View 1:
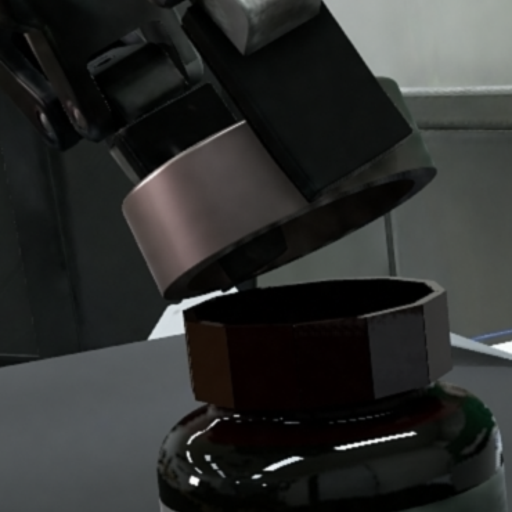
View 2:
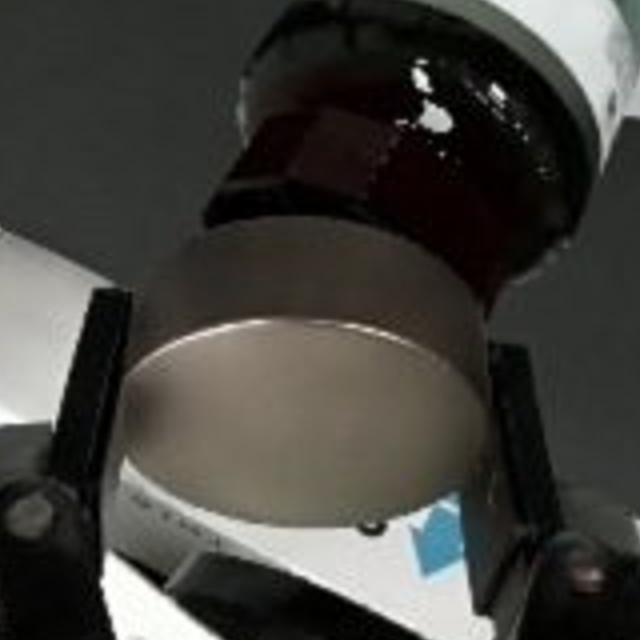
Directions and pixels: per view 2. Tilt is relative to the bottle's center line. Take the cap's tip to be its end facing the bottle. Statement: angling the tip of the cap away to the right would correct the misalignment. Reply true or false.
true

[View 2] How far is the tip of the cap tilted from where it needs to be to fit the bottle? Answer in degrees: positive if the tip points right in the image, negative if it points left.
-20°

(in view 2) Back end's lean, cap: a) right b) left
a

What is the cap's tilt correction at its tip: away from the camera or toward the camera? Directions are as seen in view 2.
The tip needs 15° toward the camera.

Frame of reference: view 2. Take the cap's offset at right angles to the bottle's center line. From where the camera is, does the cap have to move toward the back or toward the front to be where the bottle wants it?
back
